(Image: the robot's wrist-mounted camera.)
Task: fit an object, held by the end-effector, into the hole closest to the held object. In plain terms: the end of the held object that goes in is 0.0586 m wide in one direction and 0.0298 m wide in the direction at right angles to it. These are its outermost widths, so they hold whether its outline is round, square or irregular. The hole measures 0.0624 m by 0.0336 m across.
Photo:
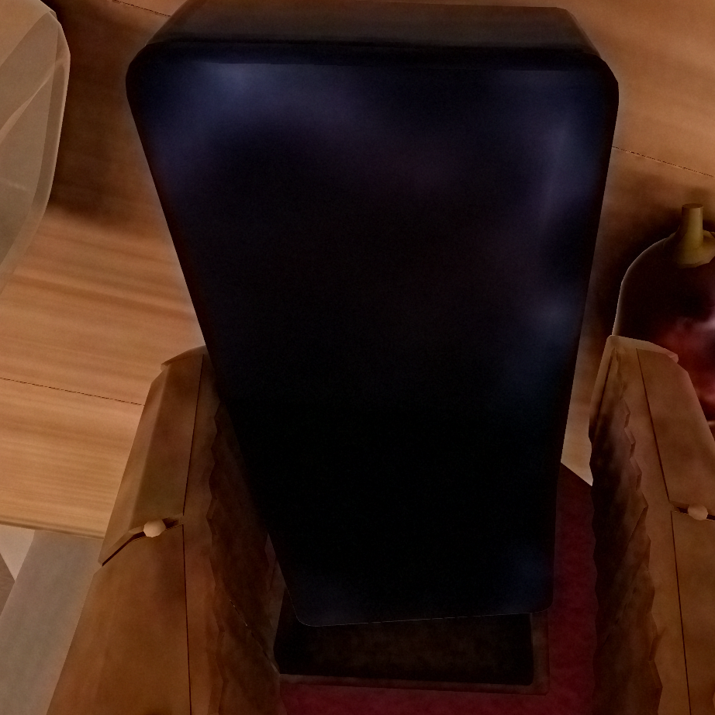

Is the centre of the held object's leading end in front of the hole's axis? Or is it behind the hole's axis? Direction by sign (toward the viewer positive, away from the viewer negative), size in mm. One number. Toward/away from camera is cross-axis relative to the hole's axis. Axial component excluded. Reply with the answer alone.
-6.0
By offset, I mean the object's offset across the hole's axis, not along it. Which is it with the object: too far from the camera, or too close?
Too far from the camera, 6.0 mm.
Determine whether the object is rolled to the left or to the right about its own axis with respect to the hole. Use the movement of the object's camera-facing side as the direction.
Right
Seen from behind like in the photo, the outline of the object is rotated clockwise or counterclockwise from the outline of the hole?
counterclockwise
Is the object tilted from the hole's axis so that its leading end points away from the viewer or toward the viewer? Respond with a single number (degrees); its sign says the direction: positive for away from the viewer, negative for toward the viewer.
-13
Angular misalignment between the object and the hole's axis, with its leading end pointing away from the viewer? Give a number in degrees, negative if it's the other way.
-13
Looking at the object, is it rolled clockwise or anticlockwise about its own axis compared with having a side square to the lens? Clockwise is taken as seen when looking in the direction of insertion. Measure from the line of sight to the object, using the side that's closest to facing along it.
Clockwise
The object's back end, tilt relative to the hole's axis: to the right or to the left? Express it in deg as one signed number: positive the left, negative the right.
0
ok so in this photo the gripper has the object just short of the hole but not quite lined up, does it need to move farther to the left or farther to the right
farther to the left
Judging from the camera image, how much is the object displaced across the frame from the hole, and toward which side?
5.4 mm toward the right
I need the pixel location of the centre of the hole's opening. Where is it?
x=406, y=607
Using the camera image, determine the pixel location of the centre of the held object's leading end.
x=425, y=567
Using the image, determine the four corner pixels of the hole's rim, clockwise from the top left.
x=294, y=537, x=530, y=547, x=533, y=685, x=268, y=673
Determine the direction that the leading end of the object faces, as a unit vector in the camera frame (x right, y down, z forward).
[0.02, 0.77, 0.63]
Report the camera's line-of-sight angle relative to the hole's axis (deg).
18°
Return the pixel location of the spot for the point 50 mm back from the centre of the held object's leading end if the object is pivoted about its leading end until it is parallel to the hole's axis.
x=420, y=470
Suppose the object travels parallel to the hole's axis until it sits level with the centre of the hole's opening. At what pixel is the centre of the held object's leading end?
x=426, y=580
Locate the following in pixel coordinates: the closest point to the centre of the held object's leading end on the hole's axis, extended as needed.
x=405, y=594
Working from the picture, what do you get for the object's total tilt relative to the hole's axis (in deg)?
13°
